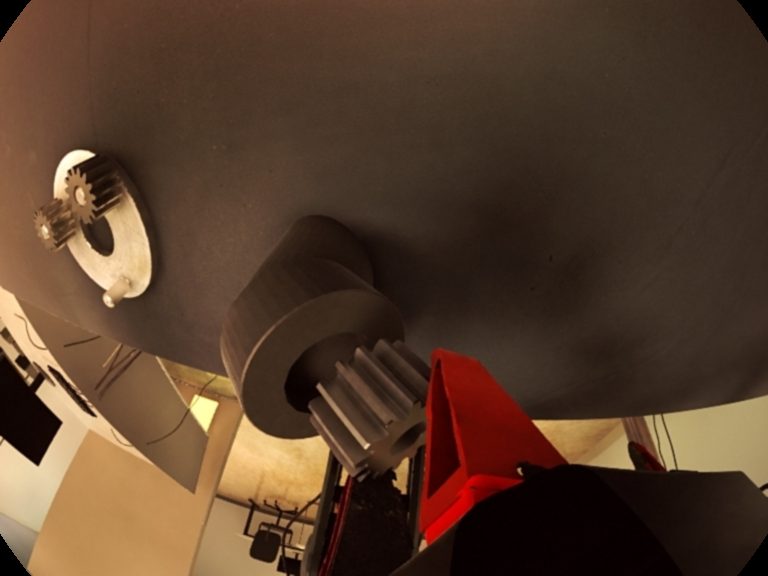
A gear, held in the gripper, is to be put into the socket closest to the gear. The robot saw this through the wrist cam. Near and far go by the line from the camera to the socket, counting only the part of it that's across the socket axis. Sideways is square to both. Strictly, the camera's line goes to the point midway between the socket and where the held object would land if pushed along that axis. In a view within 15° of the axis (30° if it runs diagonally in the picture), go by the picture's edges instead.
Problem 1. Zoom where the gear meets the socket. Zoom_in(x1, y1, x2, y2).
zoom_in(170, 150, 490, 470)
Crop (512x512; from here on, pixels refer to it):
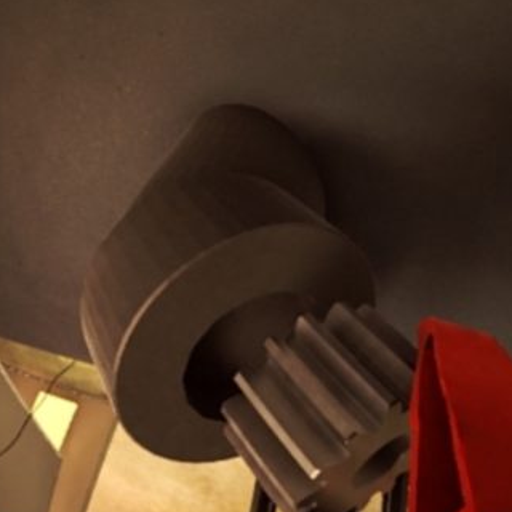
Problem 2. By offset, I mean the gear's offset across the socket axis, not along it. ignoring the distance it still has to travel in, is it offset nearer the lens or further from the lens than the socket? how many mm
nearer the lens, 11.4 mm
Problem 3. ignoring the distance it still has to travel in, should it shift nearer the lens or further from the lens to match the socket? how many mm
further from the lens, 11.4 mm
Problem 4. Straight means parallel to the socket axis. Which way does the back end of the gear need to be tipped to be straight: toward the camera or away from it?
The back end needs to be tipped toward the camera.
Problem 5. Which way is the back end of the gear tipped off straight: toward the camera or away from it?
The back end is tipped away from the camera.
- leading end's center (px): [306, 379]
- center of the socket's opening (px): [259, 361]
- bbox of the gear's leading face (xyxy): [220, 301, 380, 445]
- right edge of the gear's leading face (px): [379, 317]
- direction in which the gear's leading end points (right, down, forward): [-0.61, -0.48, 0.63]
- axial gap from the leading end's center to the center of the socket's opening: 21.2 mm
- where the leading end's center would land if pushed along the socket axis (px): [258, 325]
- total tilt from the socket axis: 4.0 deg
